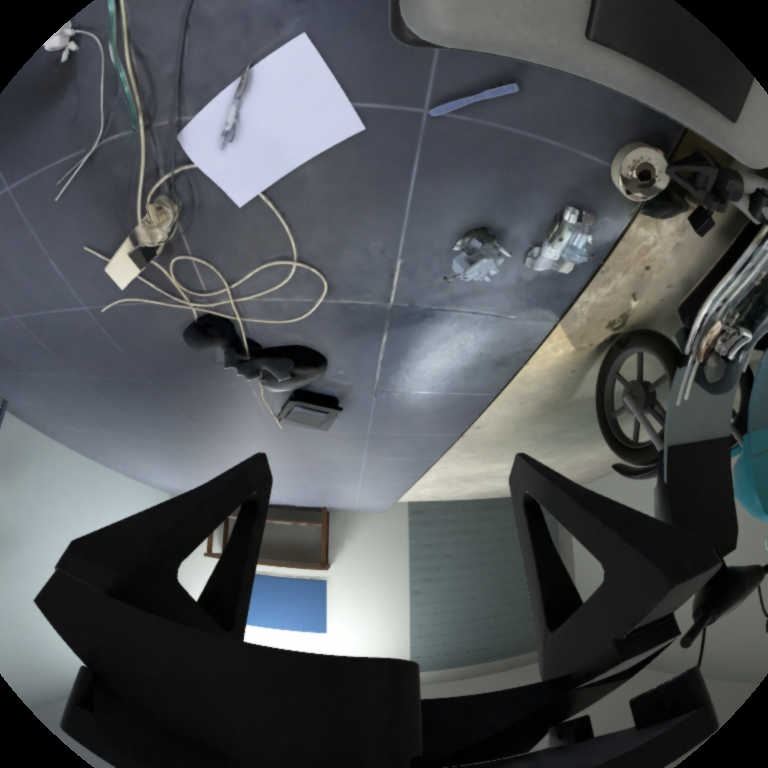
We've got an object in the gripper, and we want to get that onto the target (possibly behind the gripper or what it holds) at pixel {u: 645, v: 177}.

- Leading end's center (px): (646, 171)
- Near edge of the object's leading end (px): (627, 153)
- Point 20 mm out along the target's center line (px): (651, 183)
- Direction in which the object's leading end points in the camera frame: [0.18, -0.90, 0.40]
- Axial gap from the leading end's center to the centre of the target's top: 26.3 mm
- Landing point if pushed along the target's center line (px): (637, 163)
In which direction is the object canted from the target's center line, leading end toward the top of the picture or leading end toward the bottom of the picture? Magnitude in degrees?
Up, 7 degrees
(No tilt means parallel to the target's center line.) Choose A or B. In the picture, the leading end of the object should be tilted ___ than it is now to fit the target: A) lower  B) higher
A
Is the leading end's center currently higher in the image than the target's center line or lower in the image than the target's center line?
Higher
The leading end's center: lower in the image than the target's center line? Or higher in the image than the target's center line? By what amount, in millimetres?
Higher, 8.6 mm
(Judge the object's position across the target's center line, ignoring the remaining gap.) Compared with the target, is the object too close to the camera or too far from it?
Too close
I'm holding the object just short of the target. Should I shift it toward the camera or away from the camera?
I should shift it away from the camera.
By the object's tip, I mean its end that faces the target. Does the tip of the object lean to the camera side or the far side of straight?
It leans to the far side, by 9°.
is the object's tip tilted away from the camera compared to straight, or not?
yes
